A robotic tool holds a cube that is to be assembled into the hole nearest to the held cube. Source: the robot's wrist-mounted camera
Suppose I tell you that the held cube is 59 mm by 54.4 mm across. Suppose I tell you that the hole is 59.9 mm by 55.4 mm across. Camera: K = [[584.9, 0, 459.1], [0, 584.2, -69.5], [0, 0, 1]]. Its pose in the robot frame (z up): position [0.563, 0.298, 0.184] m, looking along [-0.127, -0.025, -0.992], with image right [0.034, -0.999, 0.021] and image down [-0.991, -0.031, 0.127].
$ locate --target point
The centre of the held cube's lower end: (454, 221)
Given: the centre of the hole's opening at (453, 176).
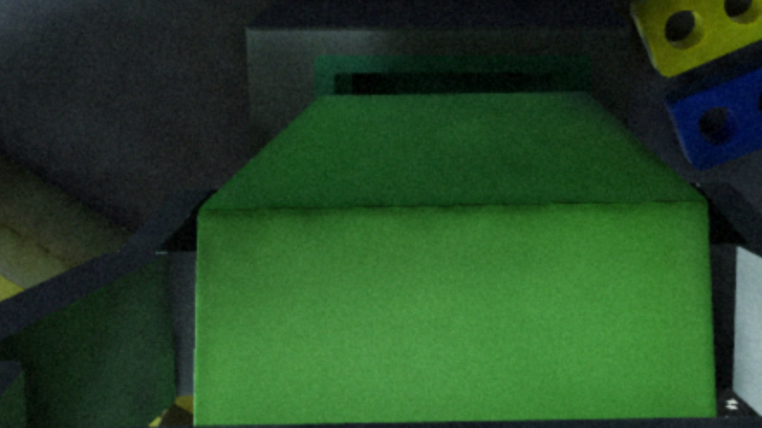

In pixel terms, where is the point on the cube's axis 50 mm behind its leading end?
(456, 384)
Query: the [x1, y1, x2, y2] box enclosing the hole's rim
[333, 72, 572, 275]
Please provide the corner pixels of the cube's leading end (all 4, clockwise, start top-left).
(317, 94), (587, 90), (594, 350), (316, 356)
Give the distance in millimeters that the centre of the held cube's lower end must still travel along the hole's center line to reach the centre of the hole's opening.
24.4 mm
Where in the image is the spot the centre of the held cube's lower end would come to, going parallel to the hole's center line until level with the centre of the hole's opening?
(453, 162)
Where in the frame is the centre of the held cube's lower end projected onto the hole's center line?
(454, 237)
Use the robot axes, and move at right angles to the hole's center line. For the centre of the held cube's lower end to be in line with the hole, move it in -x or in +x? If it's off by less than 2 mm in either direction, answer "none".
-x
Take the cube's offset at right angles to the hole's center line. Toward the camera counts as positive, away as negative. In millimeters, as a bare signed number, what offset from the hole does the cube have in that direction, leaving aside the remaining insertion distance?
3.8
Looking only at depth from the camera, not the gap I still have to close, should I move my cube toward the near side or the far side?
Toward the far side.
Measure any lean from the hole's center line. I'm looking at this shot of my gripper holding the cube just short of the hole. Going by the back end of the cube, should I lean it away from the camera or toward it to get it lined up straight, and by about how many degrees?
Away from the camera, 11°
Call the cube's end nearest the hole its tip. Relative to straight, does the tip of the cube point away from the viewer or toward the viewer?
away
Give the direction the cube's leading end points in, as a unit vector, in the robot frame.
[-0.20, -0.01, -0.98]
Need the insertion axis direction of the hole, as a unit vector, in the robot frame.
[0.00, 0.00, -1.00]
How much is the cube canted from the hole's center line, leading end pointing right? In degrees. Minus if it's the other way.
0
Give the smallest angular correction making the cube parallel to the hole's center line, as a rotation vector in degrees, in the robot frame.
[1, -11, 0]
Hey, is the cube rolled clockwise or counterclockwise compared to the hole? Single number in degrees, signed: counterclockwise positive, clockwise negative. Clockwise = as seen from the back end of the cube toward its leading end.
1
